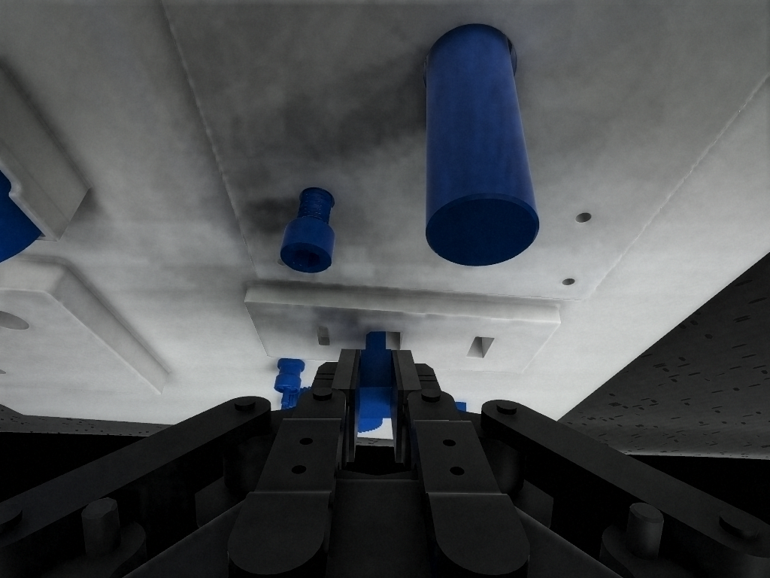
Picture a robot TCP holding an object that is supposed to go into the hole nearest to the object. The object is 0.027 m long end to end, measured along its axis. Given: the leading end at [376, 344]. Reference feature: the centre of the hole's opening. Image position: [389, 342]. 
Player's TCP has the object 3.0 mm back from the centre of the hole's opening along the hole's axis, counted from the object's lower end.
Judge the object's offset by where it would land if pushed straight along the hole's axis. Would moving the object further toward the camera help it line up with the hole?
No

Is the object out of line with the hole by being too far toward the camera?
Yes

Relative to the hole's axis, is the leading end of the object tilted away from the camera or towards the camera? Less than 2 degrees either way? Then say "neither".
away

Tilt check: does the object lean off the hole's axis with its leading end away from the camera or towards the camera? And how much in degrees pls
13 degrees away

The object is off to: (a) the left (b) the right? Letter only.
a

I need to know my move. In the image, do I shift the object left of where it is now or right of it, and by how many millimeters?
Right of it, 5 mm
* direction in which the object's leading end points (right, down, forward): [-0.01, -0.70, 0.71]
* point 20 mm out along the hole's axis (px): [386, 389]
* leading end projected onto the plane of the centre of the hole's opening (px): [376, 338]
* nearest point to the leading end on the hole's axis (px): [388, 348]
